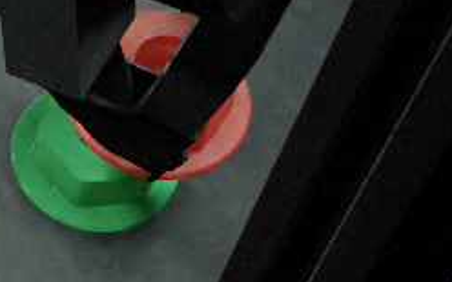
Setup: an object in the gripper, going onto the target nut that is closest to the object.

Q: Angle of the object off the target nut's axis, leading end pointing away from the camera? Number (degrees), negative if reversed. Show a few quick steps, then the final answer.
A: Leading end at (158, 103)
10 mm back along its center line: (166, 72)
If it were straight, that would be at (168, 73)
The difference has a component of 0.9 px away from the camera
At about 4.53 px/mm, that's 0.9 / 4.53 = 0.2 mm
Its rear end leans asin(0.2 / 10) = 1° that way, so its leading end points toward the camera
Answer: -1
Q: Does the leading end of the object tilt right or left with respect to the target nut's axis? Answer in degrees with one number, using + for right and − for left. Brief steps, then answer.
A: Leading end at (158, 103)
10 mm back along its center line: (166, 72)
If it were straight, that would be at (168, 73)
The difference has a component of 2.8 px left
At about 5.54 px/mm, that's 2.8 / 5.54 = 0.5 mm
Its rear end leans asin(0.5 / 10) = 3° that way, so its leading end points right
Answer: 3
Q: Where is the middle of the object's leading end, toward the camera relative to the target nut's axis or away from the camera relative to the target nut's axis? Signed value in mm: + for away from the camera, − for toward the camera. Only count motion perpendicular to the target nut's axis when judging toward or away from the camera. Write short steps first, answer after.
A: Leading end at (158, 103), target nut at (106, 126)
Gap along the axis ≈ 20.0 mm
Pushed straight on, it lands at (138, 157)
Its miss has a component of 19.5 px toward the camera
Scale that way ≈ 4.34 px/mm
Offset = 19.5 / 4.34 = 4.5 mm
Answer: -4.5
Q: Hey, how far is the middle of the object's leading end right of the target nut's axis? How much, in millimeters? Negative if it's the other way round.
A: 7.9
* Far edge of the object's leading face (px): (181, 33)
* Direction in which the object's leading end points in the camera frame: [-0.16, 0.59, 0.79]
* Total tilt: 3 degrees
